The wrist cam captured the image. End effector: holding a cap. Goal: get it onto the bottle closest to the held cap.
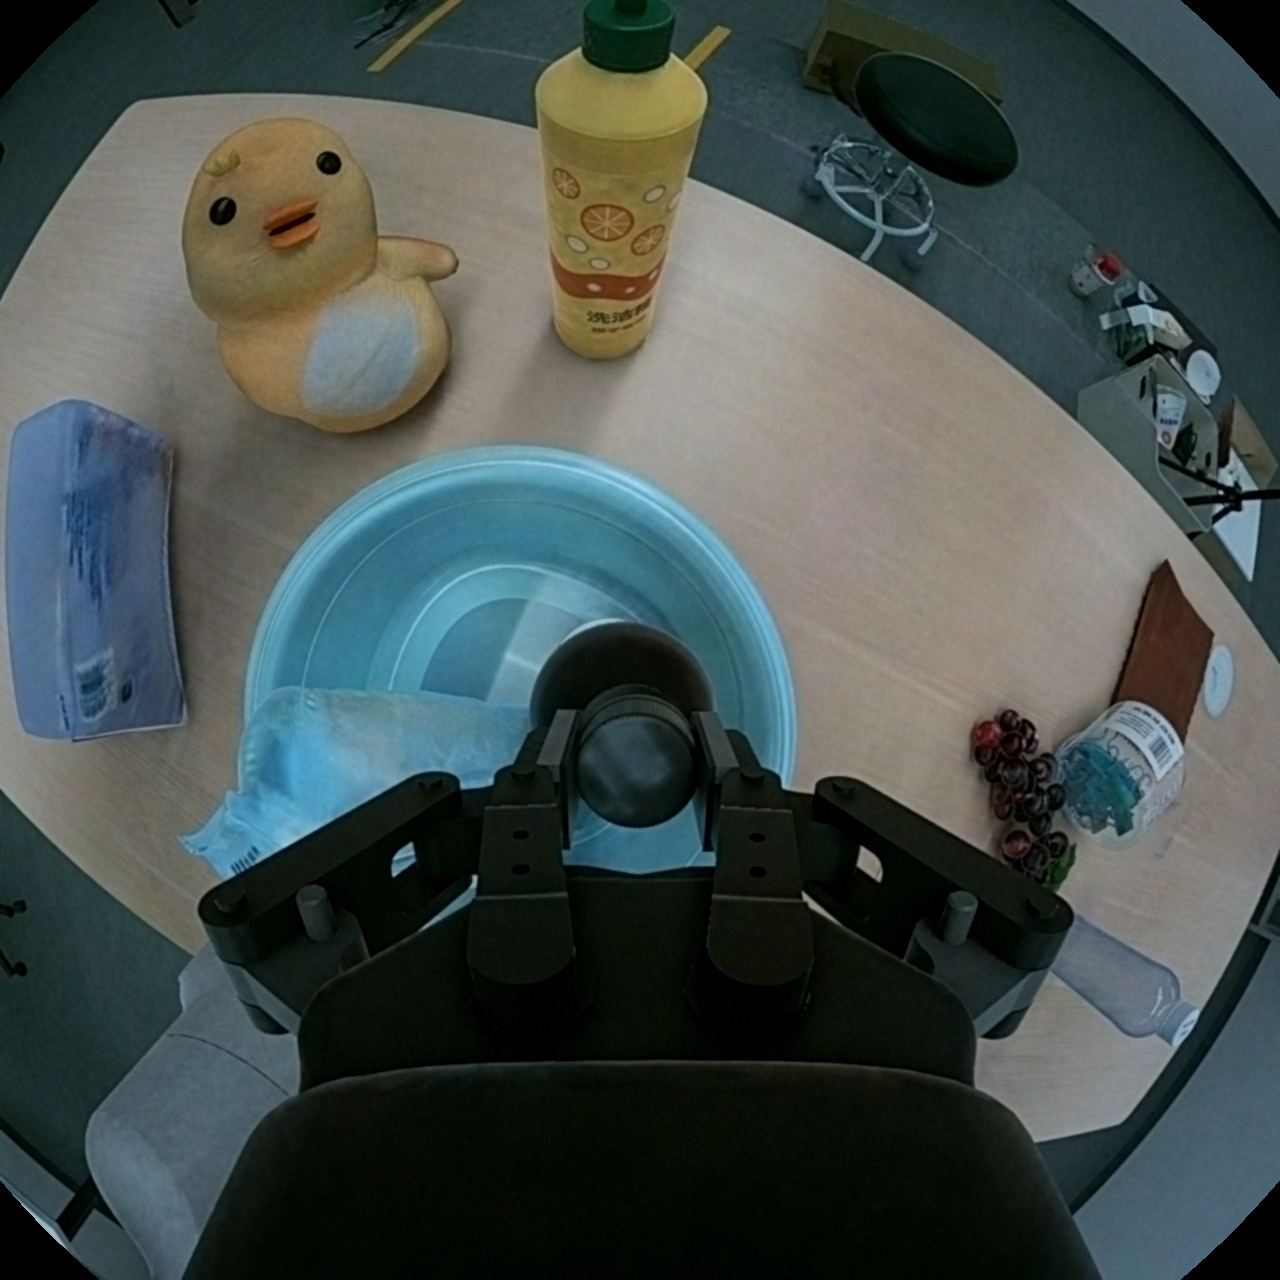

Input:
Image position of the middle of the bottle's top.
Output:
[632, 740]
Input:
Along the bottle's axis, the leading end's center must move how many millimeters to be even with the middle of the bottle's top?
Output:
Can't tell exactly from nearly end-on: roughly 5 to 22 mm. A look from the side would settle it.
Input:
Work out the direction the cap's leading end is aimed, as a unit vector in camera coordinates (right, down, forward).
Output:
[0.00, -0.14, 0.99]
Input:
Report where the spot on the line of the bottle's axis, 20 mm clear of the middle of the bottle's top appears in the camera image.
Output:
[638, 759]
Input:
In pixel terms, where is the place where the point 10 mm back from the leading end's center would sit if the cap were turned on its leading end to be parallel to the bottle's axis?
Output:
[640, 760]
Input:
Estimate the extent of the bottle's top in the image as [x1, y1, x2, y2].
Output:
[575, 685, 687, 794]
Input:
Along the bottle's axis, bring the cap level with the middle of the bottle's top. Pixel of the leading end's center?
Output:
[633, 741]
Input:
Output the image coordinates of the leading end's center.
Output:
[637, 750]
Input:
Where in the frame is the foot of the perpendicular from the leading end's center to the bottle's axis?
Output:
[635, 750]
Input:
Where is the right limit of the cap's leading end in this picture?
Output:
[695, 750]
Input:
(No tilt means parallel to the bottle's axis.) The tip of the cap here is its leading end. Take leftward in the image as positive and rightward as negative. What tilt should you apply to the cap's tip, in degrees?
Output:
5°
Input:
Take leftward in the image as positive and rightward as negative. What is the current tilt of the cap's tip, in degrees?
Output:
-5°
